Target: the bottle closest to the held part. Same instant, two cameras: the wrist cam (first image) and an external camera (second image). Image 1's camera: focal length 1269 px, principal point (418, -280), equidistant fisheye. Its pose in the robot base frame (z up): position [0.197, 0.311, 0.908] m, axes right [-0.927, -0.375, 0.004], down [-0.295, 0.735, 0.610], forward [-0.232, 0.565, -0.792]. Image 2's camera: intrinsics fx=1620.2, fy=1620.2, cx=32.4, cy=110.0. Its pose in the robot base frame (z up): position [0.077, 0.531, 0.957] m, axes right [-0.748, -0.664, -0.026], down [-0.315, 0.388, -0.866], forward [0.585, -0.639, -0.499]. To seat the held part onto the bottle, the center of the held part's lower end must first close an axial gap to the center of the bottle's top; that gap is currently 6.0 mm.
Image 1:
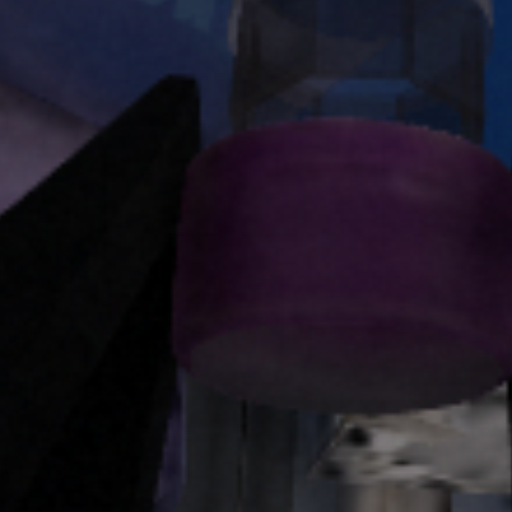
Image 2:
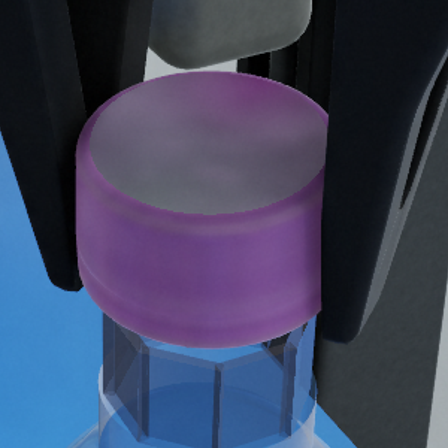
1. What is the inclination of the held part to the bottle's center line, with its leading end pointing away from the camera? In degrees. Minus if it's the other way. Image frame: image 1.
-5.6
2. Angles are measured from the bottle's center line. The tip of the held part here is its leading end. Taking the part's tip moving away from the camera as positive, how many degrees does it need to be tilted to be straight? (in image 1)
5.6°
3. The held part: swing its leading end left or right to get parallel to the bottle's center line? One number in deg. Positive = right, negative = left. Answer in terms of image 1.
-0.2
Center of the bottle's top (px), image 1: (356, 142)
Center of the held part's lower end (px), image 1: (351, 195)
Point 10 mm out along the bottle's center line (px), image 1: (353, 235)
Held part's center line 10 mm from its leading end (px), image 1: (347, 298)
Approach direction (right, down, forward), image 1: [0.00, -0.61, 0.79]
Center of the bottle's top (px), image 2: (209, 303)
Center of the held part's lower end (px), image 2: (209, 259)
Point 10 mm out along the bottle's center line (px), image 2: (212, 231)
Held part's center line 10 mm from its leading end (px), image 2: (209, 190)
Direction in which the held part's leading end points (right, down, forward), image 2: [0.07, 0.82, 0.57]
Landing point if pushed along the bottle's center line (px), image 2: (208, 301)
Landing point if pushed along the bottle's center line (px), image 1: (353, 140)
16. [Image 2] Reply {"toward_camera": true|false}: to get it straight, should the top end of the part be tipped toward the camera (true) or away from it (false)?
{"toward_camera": false}
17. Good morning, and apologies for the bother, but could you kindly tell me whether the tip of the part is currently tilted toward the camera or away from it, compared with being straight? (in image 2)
Away
